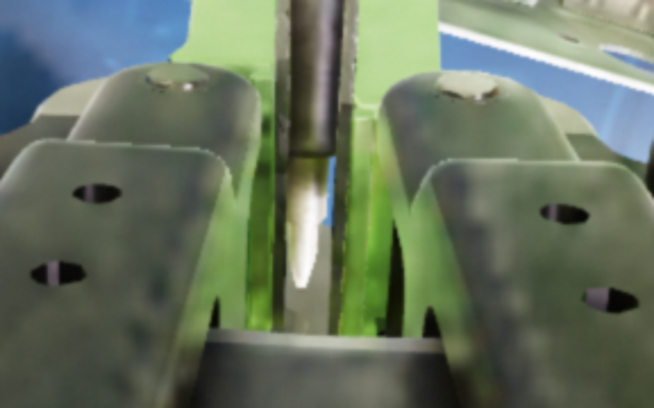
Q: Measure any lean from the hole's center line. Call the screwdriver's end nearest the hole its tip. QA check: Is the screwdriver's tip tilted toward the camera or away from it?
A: The tip is tilted 7° toward the camera.
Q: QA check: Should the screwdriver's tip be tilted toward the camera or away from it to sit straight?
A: The tip should be tilted 7° away from the camera.
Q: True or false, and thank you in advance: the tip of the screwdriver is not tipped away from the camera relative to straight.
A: True
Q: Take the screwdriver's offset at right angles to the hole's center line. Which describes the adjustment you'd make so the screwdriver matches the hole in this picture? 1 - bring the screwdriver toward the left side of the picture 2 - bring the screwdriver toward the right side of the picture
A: 1
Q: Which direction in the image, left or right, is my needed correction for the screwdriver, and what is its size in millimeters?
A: Left, 3.7 mm
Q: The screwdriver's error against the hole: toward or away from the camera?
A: Toward
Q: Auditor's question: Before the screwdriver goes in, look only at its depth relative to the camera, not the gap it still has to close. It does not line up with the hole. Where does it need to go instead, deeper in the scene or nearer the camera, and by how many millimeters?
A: Deeper in the scene, 0.8 mm
